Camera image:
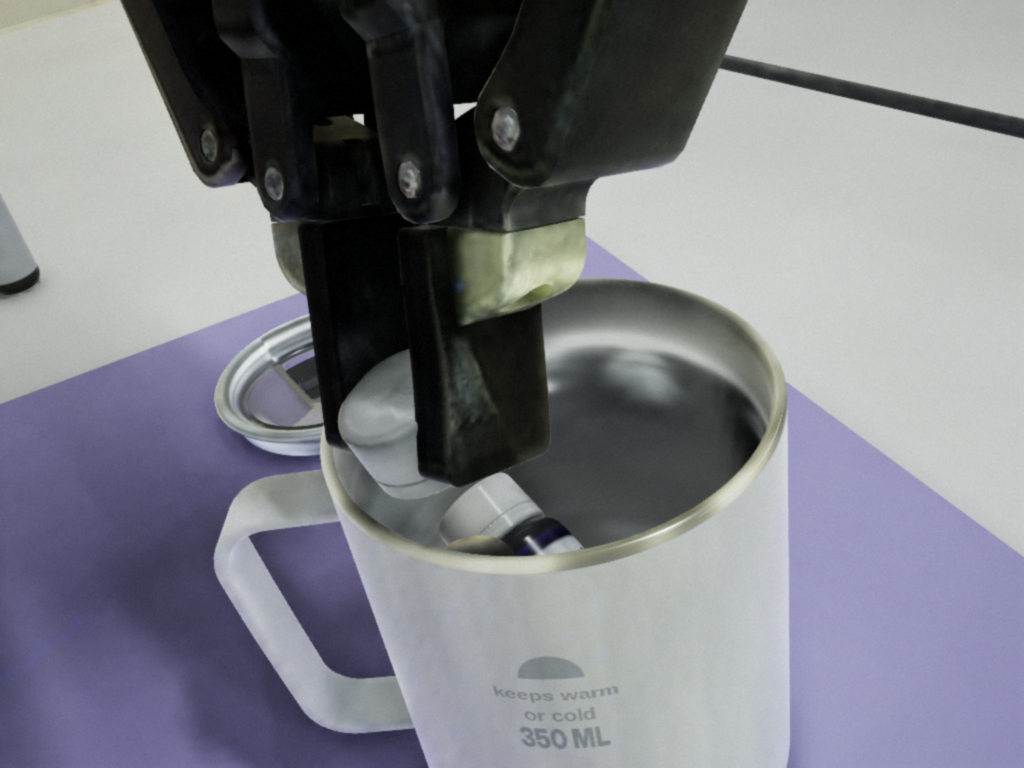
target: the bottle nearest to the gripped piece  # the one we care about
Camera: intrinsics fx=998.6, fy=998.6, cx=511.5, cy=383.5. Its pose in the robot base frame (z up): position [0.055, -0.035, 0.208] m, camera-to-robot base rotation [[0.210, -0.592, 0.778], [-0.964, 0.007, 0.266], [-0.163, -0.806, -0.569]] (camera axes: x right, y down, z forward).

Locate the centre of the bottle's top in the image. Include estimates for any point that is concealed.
[471, 567]

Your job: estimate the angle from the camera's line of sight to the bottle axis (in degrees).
46

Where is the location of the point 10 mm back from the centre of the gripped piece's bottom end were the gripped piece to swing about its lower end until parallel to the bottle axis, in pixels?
[422, 399]

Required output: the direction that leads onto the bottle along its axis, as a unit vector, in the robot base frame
[0.00, 0.00, -1.00]

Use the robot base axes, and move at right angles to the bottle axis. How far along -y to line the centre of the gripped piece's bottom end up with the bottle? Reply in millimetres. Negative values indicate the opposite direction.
1.2

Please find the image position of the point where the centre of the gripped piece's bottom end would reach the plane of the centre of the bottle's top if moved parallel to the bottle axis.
[466, 563]

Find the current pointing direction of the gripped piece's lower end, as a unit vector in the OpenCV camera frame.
[0.44, 0.68, 0.58]

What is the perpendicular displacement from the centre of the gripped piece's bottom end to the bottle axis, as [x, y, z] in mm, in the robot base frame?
[-1.0, -1.2, 0.0]

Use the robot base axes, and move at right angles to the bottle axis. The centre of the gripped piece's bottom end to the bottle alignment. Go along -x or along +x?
-x

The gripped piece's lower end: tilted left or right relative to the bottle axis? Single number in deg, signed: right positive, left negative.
17

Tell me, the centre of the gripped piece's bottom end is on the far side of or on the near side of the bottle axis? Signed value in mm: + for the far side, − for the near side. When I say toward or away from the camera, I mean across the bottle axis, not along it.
1.4

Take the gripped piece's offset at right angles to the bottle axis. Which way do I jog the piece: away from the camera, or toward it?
toward

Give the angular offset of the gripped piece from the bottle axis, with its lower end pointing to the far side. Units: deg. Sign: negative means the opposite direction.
1

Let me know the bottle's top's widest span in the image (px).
91

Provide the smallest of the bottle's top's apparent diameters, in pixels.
64

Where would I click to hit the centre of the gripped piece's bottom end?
[435, 448]

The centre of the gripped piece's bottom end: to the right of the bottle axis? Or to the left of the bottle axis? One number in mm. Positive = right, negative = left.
-0.7

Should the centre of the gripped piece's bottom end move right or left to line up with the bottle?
Right
